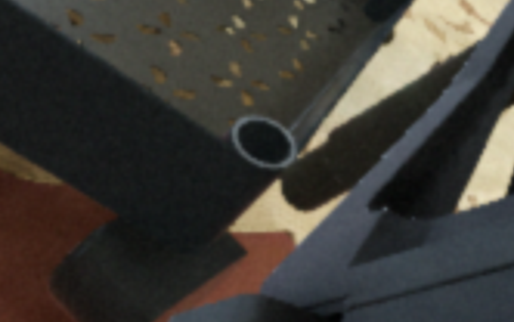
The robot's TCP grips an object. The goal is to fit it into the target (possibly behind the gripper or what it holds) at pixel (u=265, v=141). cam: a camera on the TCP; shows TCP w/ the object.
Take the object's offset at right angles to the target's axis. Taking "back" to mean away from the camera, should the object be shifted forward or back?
back
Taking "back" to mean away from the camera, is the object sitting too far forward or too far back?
too far forward
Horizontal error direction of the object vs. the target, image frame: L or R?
R
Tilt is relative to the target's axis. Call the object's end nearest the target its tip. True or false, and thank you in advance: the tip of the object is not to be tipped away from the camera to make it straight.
True
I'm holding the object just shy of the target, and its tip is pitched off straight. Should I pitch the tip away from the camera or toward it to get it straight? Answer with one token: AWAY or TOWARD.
TOWARD
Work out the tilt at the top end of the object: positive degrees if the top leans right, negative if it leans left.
+13°
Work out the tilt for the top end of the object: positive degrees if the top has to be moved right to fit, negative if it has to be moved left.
-13°
